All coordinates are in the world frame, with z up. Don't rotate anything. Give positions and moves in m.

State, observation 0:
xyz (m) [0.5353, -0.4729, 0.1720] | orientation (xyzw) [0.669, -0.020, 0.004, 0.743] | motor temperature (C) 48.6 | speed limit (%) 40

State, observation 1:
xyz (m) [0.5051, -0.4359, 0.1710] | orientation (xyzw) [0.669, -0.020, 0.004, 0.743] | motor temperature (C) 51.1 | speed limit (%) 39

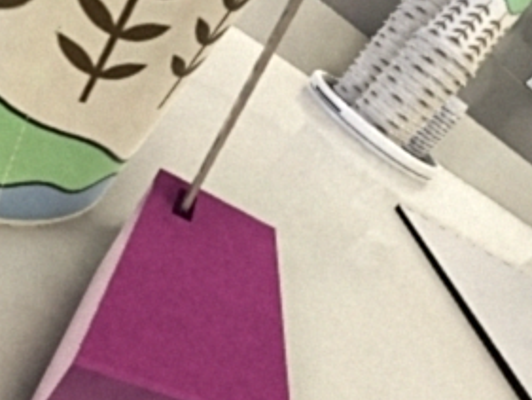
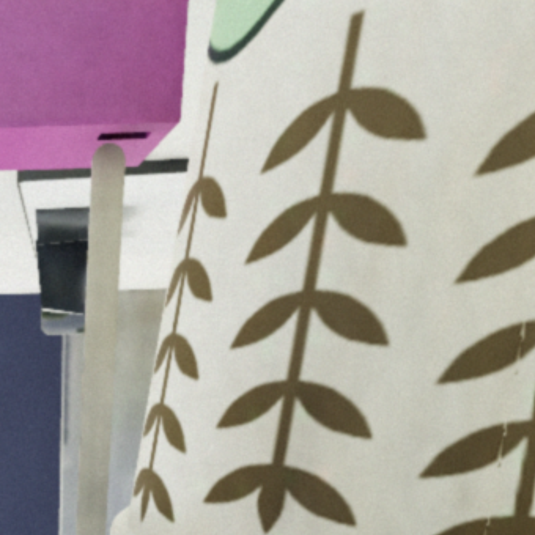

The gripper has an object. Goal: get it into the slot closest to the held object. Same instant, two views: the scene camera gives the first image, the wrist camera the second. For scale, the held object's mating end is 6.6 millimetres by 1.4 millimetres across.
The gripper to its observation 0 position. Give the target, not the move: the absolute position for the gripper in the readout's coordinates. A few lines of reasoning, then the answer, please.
Now at [0.5051, -0.4359, 0.1710]
Move by [0.0302, -0.0370, 0.0010]
x: 0.5051 + 0.0302 = 0.5353
y: -0.4359 - 0.0370 = -0.4729
z: 0.1710 + 0.0010 = 0.1720
Final answer: [0.5353, -0.4729, 0.1720]
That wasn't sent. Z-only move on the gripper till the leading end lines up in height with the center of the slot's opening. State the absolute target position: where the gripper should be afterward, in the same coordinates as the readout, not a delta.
[0.5051, -0.4359, 0.1697]
